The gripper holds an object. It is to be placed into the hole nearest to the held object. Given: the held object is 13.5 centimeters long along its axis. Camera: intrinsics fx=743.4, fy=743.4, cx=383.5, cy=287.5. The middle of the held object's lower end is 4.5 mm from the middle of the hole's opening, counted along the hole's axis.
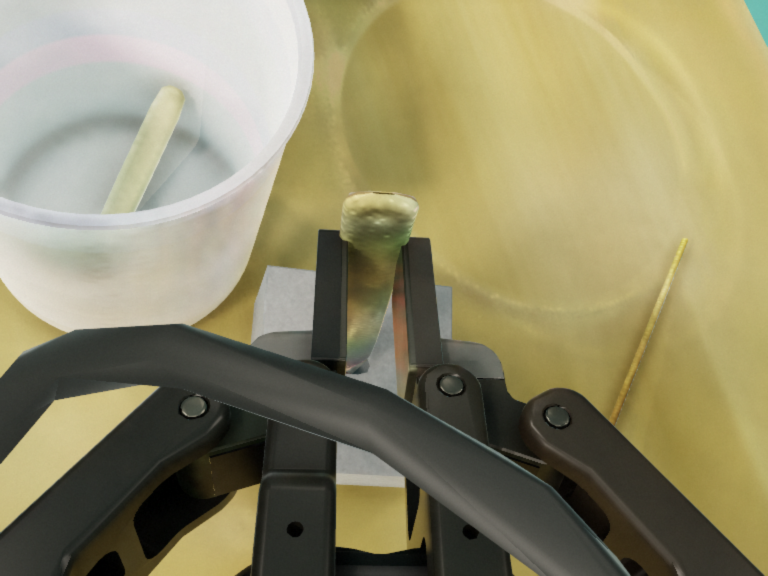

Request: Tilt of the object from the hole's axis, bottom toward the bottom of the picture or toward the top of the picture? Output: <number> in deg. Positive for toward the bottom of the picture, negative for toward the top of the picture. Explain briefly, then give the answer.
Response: Bottom at (346, 370)
50 mm back along its center line: (355, 327)
If it were straight, that would be at (381, 335)
The difference has a component of 6.9 px toward the top of the picture
At about 3.22 px/mm, that's 6.9 / 3.22 = 2.1 mm
Its tail end leans asin(2.1 / 50) = 2° that way, so its bottom points toward the bottom of the picture
Answer: 2
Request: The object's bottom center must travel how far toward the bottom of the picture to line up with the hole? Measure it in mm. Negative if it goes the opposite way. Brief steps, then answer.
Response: Bottom at (346, 370), hole at (345, 364)
Gap along the axis ≈ 4.5 mm
Pushed straight in, it lands at (343, 373)
Its miss has a component of 9.1 px toward the bottom of the picture
Scale that way ≈ 2.66 px/mm
Offset = 9.1 / 2.66 = 3.4 mm
Answer: -3.4
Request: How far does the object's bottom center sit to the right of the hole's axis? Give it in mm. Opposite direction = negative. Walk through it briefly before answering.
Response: Bottom at (346, 370), hole at (345, 364)
Gap along the axis ≈ 4.5 mm
Pushed straight in, it lands at (343, 373)
Its miss has a component of 2.3 px to the left
Scale that way ≈ 2.66 px/mm
Offset = 2.3 / 2.66 = 0.9 mm
Answer: -0.9
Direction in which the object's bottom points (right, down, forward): [-0.11, 0.36, 0.93]
